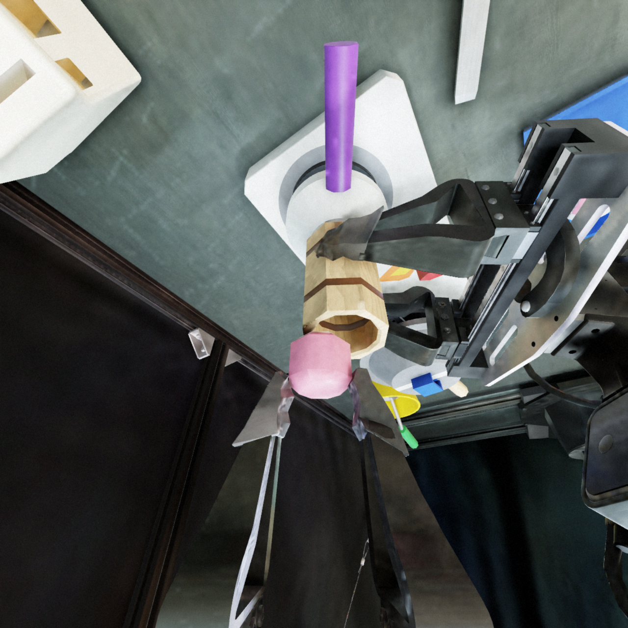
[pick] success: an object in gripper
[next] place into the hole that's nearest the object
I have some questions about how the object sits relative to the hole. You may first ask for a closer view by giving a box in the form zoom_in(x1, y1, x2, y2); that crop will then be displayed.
zoom_in(210, 210, 450, 450)
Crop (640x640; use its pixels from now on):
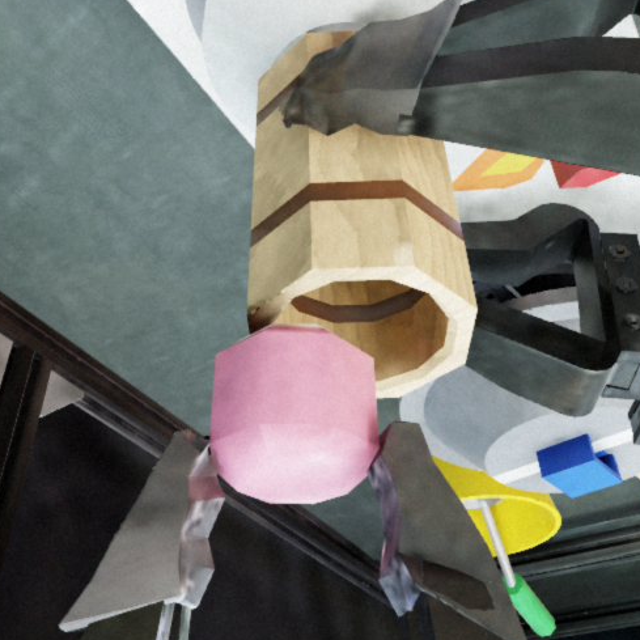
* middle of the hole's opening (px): [359, 341]
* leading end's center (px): [293, 349]
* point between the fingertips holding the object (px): [297, 429]
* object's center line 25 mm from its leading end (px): [293, 485]
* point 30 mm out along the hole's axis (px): [371, 488]
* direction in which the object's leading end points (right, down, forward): [0.02, -0.82, 0.58]
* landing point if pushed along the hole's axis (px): [293, 321]
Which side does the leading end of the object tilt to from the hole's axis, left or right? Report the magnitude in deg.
right, 1°
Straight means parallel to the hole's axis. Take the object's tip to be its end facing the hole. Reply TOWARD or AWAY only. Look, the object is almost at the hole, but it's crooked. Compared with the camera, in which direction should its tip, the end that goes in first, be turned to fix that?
AWAY
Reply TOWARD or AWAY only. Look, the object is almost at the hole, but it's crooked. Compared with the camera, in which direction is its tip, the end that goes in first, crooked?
TOWARD
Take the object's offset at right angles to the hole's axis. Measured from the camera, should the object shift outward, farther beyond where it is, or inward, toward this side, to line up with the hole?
Outward
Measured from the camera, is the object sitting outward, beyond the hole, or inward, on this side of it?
Inward
